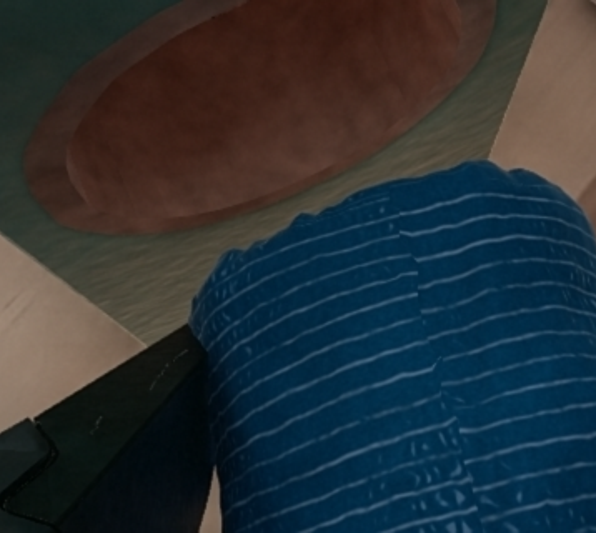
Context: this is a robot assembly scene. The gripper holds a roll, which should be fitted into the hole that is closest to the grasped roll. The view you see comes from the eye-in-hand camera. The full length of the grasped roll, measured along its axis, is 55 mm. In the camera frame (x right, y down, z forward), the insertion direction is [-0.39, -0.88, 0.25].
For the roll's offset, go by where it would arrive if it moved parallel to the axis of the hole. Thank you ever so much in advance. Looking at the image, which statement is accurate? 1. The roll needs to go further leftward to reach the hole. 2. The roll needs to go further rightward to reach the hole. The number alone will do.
1
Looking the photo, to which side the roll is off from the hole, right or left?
Right
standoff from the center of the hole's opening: 24.1 mm
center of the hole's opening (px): (271, 113)
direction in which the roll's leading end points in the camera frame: [-0.20, -0.89, 0.41]
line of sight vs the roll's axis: 66 deg
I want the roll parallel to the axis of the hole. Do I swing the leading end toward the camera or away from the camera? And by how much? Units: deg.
toward, 10 deg
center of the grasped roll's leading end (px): (382, 260)
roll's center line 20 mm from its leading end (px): (421, 414)
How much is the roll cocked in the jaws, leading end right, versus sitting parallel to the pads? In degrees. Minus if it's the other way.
-14
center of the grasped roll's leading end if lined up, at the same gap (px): (345, 276)
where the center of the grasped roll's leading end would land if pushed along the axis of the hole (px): (307, 99)
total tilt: 14 deg
